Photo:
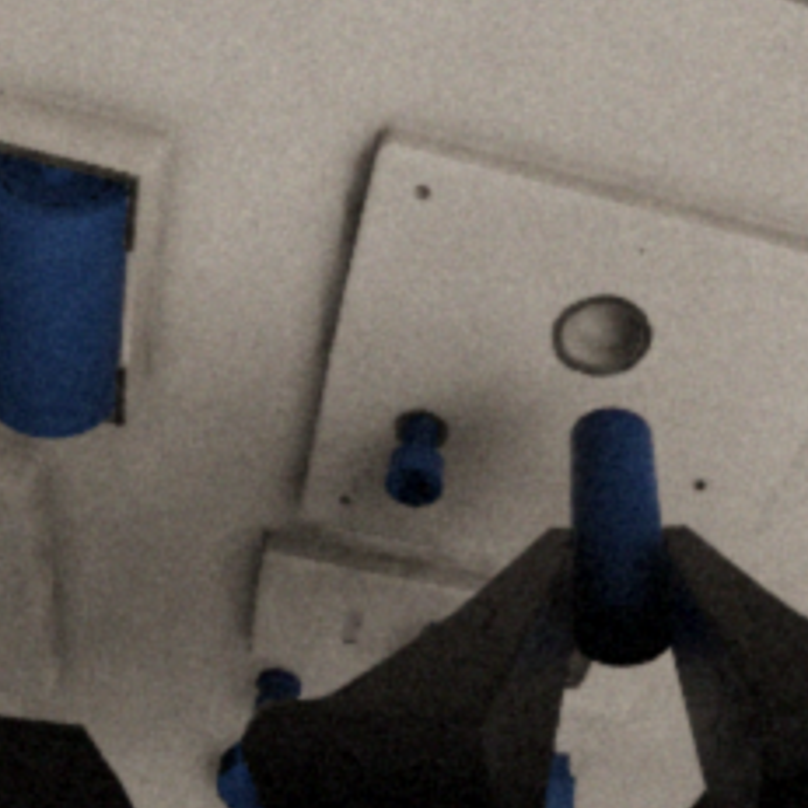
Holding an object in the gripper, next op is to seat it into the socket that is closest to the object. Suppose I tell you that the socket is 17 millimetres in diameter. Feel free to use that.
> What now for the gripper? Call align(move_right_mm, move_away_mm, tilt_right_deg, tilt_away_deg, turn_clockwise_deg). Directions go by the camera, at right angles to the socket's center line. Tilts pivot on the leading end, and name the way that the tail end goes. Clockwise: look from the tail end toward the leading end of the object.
align(-0.2, 0.3, 1, 2, 0)
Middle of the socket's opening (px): (601, 336)
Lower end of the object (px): (611, 437)
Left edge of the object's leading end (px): (569, 440)
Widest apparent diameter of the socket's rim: 78 px
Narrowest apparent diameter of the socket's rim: 63 px
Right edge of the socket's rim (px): (641, 333)
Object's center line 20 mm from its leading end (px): (614, 510)
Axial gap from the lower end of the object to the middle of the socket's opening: 32.5 mm
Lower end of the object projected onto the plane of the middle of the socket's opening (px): (602, 335)
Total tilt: 2°
